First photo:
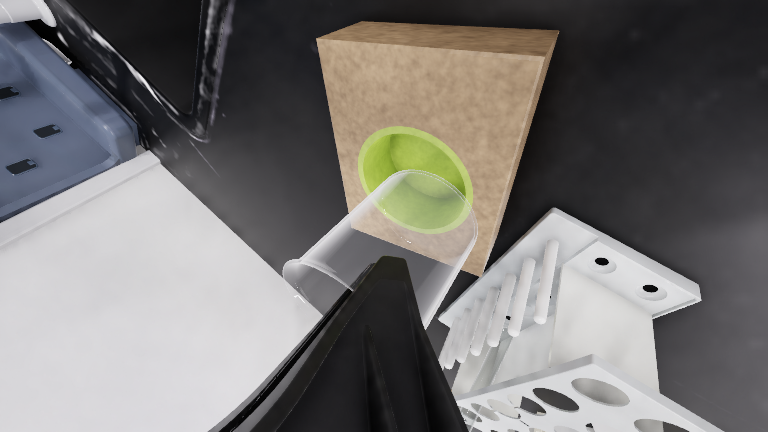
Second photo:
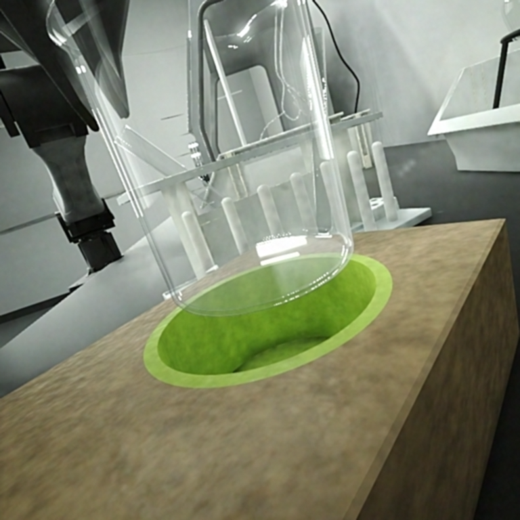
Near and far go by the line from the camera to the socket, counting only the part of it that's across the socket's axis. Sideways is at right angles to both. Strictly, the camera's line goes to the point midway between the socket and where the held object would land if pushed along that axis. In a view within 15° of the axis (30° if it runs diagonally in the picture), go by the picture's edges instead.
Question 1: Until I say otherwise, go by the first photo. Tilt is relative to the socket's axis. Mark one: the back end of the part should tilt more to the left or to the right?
right
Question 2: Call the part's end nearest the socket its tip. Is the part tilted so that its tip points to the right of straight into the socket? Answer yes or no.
yes
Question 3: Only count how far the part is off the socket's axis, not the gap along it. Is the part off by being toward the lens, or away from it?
Away from the lens, 9 mm.
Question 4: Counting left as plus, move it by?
20 mm
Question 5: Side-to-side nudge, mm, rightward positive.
-20 mm
